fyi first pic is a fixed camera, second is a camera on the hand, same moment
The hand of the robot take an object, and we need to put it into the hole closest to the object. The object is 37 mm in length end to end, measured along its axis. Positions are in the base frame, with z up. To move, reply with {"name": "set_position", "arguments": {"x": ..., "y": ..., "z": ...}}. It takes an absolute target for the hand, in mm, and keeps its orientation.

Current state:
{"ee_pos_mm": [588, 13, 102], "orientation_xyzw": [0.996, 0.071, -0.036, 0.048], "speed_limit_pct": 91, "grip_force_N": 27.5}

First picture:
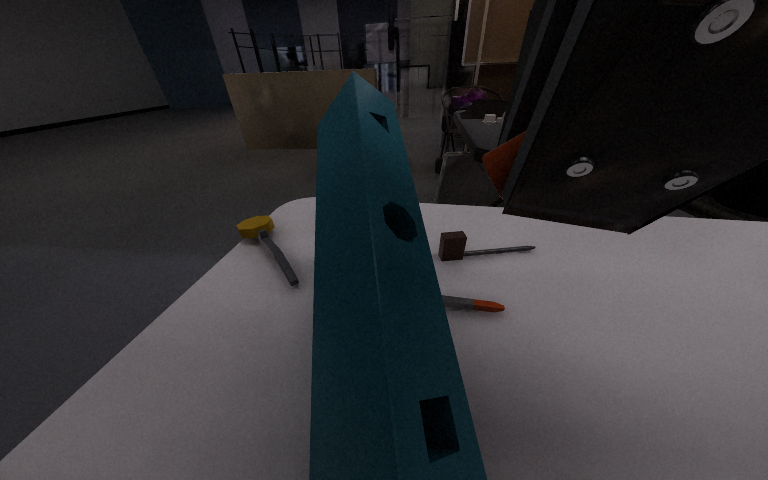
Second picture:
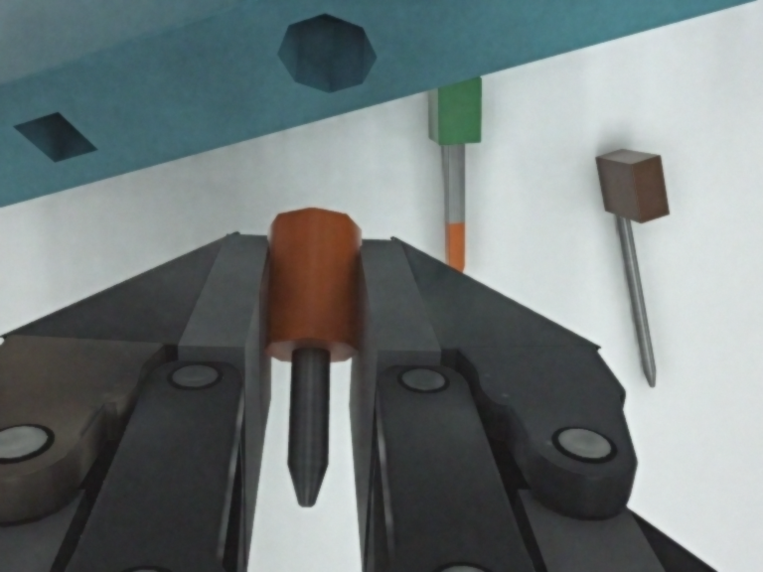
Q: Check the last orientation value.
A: [0.996, 0.071, -0.036, 0.048]
